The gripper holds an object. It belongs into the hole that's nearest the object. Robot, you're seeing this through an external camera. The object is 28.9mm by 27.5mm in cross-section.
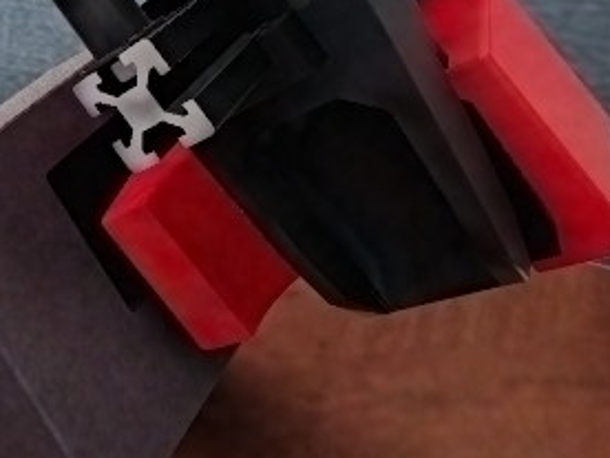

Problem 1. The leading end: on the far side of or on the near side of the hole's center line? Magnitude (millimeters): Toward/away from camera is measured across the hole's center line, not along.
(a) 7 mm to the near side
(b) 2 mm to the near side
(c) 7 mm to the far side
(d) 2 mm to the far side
d

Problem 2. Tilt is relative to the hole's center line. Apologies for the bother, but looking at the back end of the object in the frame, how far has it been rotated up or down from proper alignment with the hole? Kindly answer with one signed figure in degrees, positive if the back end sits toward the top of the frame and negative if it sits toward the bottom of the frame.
+6°

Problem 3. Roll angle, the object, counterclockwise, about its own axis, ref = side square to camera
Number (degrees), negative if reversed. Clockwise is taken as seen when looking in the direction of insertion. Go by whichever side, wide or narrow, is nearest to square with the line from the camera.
26

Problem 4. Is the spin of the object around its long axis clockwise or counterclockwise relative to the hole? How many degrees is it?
6° counterclockwise

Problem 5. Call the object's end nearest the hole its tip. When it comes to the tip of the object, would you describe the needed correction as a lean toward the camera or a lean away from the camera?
Away

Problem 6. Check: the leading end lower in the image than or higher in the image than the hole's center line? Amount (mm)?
8 mm lower

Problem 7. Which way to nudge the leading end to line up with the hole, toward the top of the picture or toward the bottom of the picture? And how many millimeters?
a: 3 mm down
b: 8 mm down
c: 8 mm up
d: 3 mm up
c

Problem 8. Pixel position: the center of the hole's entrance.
[132, 199]

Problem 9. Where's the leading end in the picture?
[177, 234]

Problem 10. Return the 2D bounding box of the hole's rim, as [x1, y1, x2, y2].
[43, 99, 208, 315]

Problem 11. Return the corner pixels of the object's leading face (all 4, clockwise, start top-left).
[156, 133], [245, 244], [202, 353], [97, 223]

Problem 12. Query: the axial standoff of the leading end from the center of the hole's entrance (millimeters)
6

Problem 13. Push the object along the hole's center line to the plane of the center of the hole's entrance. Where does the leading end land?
[154, 239]

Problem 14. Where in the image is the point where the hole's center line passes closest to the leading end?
[154, 193]

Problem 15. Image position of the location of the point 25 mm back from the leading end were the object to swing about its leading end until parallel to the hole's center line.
[302, 206]
